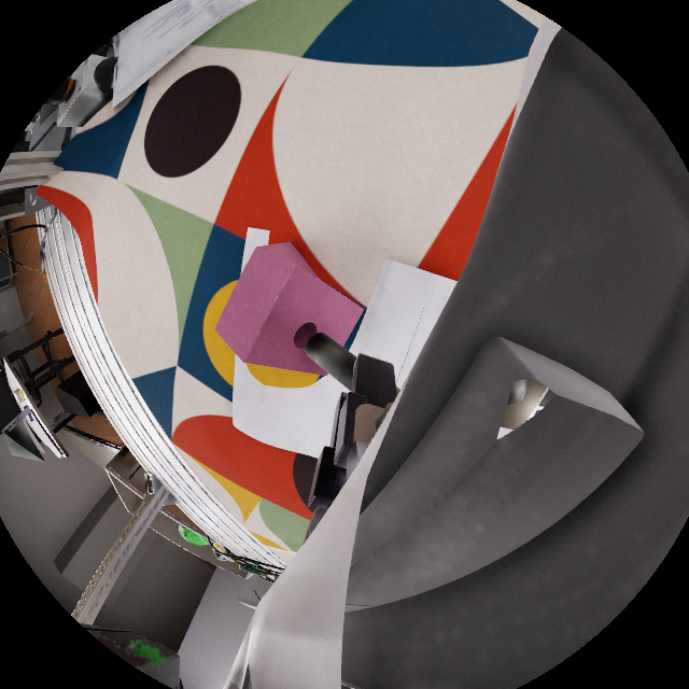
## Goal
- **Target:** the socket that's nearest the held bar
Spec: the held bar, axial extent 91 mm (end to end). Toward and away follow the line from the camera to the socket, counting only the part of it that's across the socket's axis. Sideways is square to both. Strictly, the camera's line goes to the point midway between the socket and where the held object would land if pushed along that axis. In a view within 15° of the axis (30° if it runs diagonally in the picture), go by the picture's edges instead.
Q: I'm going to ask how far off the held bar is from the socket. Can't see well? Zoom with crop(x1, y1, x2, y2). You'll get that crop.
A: crop(260, 290, 370, 400)
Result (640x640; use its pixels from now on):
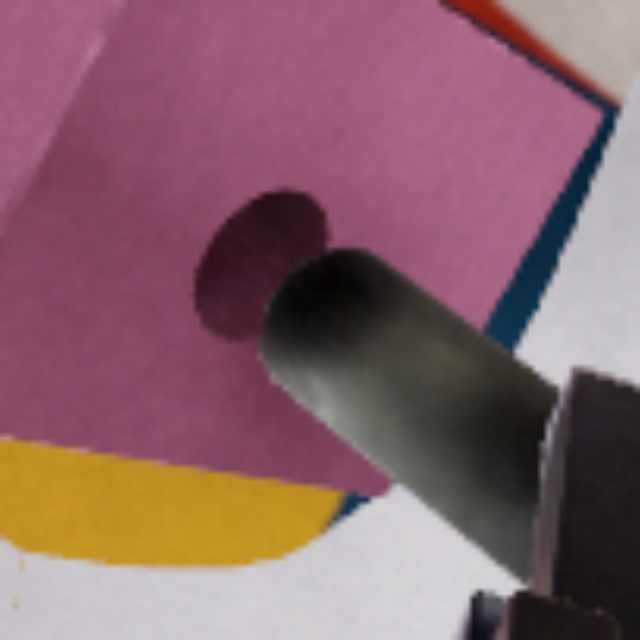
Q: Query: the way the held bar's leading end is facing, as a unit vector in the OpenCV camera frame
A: [-0.71, -0.52, 0.47]
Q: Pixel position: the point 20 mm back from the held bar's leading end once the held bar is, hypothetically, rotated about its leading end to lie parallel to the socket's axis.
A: (444, 400)
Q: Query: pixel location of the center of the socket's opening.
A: (263, 266)
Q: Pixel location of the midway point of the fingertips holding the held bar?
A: (606, 540)
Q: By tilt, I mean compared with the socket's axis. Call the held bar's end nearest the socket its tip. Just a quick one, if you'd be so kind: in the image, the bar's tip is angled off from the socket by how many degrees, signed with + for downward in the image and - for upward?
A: -2.2°
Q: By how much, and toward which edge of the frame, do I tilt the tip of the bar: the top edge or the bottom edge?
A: 2.2° toward the bottom edge
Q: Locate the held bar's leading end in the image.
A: (298, 296)
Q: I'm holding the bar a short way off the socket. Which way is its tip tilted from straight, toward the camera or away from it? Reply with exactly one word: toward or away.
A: toward
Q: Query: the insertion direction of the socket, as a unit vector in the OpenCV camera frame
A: [-0.71, -0.47, 0.52]
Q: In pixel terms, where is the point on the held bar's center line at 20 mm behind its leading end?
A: (444, 410)
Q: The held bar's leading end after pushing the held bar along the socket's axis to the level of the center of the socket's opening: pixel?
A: (270, 276)
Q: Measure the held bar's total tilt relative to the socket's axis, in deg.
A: 4.2
